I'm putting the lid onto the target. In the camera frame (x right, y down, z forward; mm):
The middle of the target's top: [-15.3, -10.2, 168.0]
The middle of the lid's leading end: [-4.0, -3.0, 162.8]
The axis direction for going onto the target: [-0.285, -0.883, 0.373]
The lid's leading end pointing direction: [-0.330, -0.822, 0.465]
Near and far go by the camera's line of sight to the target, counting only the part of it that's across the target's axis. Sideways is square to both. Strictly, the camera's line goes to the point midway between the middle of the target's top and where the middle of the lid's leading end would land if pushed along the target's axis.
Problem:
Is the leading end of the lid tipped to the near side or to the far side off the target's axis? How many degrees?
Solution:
6° to the far side
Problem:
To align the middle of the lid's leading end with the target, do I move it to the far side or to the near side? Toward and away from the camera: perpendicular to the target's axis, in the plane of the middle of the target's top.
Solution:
far side
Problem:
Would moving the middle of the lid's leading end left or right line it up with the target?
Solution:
left
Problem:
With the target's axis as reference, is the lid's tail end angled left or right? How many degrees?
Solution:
3° right
